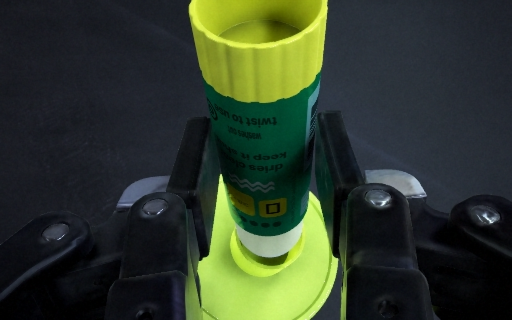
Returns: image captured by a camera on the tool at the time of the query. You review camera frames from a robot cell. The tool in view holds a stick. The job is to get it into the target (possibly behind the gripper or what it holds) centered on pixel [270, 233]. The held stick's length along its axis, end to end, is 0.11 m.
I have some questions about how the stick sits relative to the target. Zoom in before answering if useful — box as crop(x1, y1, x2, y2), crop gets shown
crop(110, 20, 410, 320)
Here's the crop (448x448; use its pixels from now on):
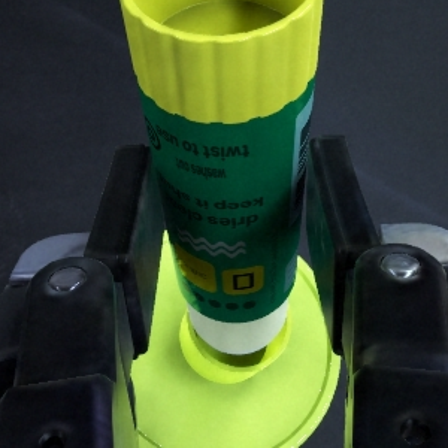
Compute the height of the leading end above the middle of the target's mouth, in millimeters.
6.3 mm
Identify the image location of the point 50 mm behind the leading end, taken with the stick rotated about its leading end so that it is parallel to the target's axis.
[276, 262]
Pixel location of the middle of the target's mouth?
[240, 318]
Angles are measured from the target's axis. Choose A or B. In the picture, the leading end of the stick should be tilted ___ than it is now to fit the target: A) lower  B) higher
B
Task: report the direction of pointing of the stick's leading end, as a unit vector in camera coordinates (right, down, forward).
[0.05, 0.58, 0.81]
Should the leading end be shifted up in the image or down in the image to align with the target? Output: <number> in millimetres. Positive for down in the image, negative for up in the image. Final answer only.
-0.1
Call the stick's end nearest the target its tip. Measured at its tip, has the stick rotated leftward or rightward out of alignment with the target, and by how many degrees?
Rightward, 10°
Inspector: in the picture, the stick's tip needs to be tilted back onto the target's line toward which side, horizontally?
Left
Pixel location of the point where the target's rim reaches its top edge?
[239, 271]
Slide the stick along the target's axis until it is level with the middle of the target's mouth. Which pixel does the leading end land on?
[234, 318]
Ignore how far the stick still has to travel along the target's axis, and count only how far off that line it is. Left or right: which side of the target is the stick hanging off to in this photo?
left
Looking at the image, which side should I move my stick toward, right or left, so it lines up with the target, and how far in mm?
Right, 1.5 mm
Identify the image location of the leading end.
[238, 313]
